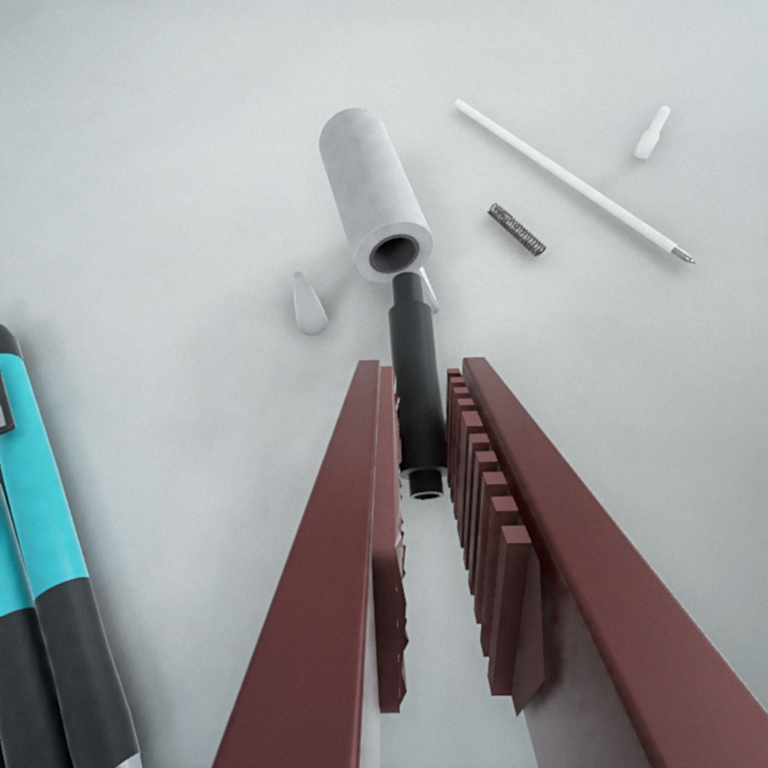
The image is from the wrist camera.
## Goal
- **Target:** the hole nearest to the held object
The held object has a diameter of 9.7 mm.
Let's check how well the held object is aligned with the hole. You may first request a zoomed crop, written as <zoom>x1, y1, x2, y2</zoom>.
<zoom>310, 170, 560, 420</zoom>
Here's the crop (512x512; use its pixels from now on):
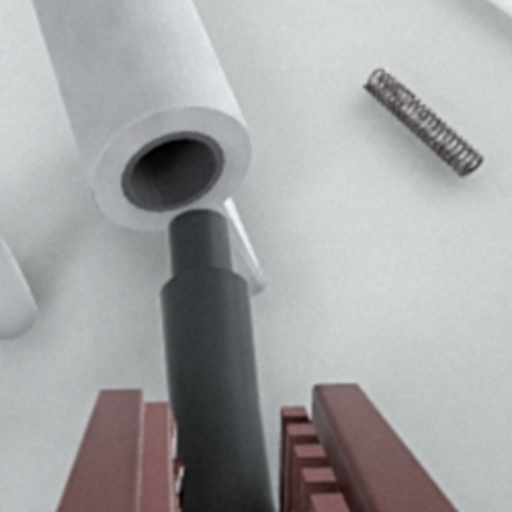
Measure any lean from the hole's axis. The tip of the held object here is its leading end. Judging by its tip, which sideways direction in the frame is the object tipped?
Right
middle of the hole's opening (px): (173, 173)
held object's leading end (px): (198, 230)
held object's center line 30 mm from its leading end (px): (221, 476)
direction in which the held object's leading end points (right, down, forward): [-0.05, -0.89, 0.46]
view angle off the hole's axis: 48°
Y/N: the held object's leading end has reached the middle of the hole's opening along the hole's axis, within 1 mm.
no
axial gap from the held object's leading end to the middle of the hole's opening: 8.4 mm
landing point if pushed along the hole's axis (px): (177, 175)
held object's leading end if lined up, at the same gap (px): (193, 228)
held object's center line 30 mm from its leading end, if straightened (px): (287, 467)
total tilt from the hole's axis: 12°
